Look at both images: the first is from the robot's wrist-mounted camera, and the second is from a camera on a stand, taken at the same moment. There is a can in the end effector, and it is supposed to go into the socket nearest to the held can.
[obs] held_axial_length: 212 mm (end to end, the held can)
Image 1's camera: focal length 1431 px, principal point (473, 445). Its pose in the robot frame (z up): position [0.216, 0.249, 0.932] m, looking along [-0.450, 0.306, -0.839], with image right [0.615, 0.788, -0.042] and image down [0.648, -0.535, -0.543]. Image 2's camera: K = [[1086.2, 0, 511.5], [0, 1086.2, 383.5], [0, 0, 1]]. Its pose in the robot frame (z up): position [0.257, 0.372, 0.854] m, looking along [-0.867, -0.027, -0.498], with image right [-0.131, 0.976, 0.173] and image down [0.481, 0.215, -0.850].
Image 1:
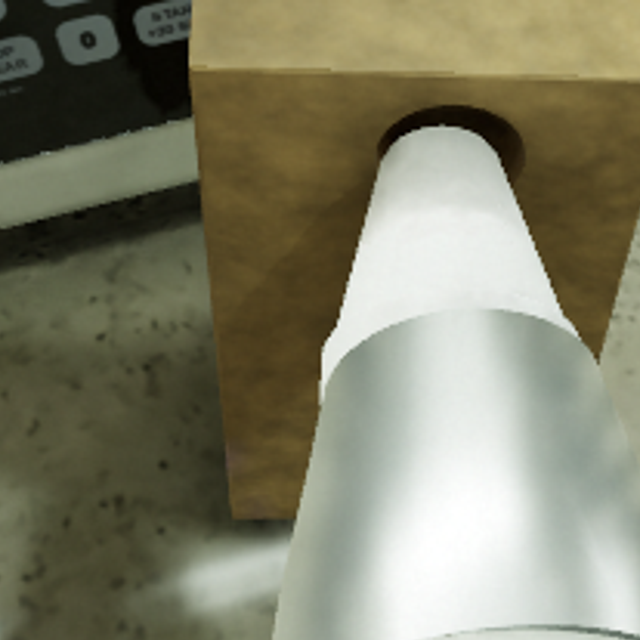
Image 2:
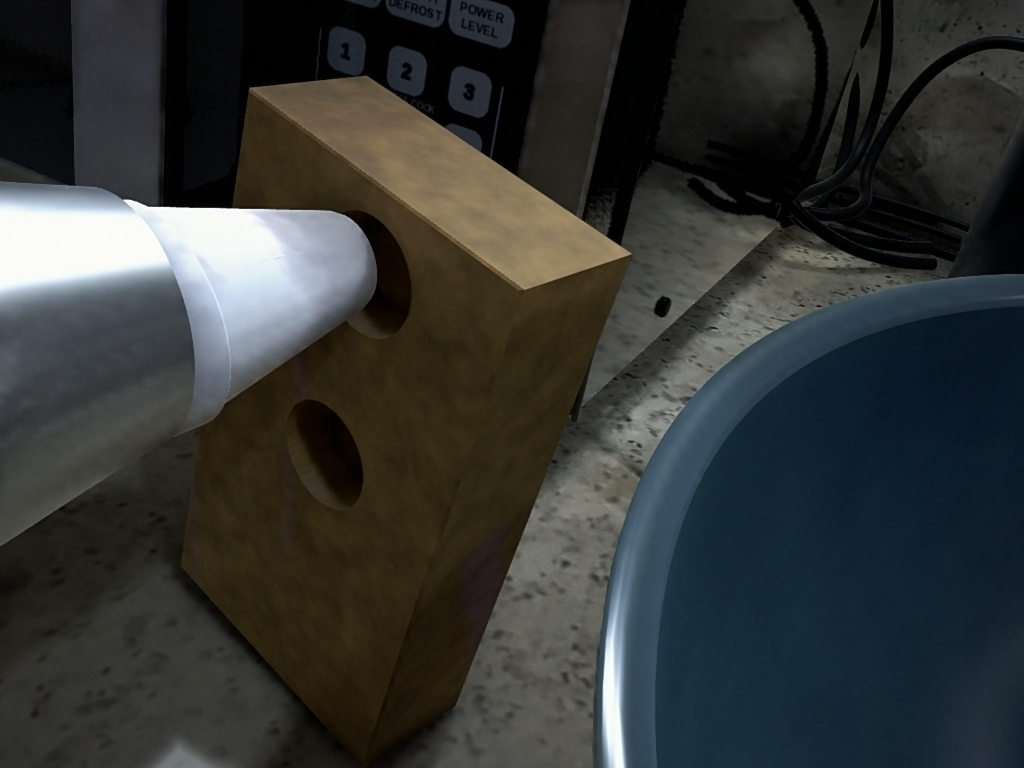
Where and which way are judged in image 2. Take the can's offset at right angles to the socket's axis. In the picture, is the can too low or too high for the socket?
It's too high in the picture.
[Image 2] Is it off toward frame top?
Yes
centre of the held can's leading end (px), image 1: (439, 158)
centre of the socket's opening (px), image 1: (450, 159)
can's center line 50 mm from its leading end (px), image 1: (459, 430)
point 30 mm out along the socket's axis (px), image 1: (462, 311)
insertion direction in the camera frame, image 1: [-0.07, -0.84, 0.54]
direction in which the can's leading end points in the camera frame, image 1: [-0.07, -0.84, 0.54]
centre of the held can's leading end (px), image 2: (351, 260)
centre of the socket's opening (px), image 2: (365, 275)
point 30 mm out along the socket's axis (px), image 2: (221, 314)
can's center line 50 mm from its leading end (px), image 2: (84, 330)
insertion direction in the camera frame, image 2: [0.66, -0.28, 0.70]
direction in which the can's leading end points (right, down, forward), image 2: [0.66, -0.28, 0.70]
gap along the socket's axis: 2.1 mm
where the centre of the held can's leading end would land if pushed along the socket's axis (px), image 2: (360, 258)
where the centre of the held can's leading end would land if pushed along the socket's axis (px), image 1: (438, 148)
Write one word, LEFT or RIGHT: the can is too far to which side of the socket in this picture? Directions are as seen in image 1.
LEFT
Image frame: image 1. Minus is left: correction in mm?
1.7 mm
